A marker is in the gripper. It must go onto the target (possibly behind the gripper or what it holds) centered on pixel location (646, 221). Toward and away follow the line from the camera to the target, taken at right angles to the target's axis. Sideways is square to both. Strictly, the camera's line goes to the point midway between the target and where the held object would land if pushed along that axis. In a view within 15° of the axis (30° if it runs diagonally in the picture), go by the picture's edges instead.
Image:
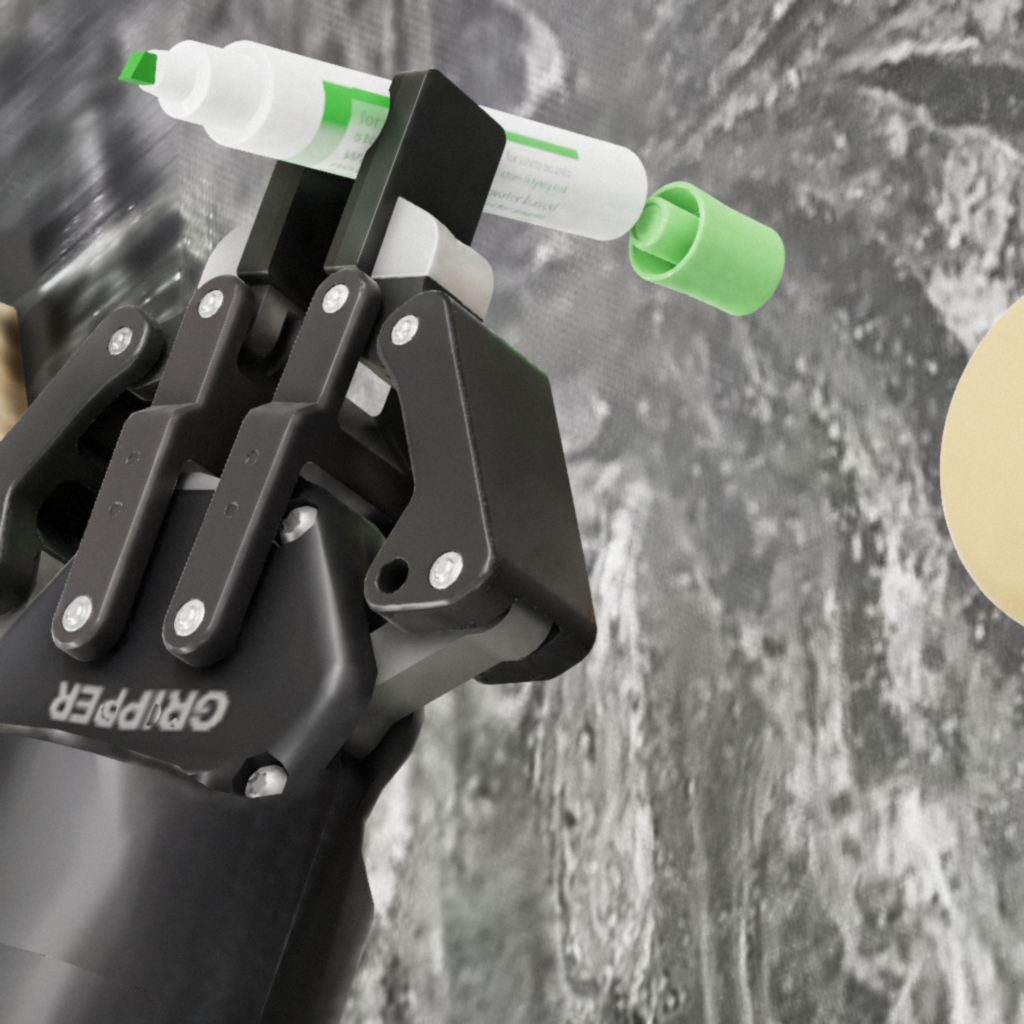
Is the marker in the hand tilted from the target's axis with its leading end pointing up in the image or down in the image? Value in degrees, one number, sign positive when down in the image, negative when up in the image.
-7
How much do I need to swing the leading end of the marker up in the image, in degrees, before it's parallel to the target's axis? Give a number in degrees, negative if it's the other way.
-7
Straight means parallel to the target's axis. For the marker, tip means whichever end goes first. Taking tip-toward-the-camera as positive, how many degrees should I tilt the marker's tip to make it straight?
10 degrees
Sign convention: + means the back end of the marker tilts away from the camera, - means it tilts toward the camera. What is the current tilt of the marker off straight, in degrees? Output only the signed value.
-10
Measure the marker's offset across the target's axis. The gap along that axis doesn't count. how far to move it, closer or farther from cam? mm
closer, 6.7 mm
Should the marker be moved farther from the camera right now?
No
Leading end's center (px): (612, 193)
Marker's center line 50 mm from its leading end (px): (419, 142)
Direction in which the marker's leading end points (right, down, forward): [0.66, 0.10, 0.74]
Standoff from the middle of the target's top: 4.3 mm
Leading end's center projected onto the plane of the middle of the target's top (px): (629, 202)
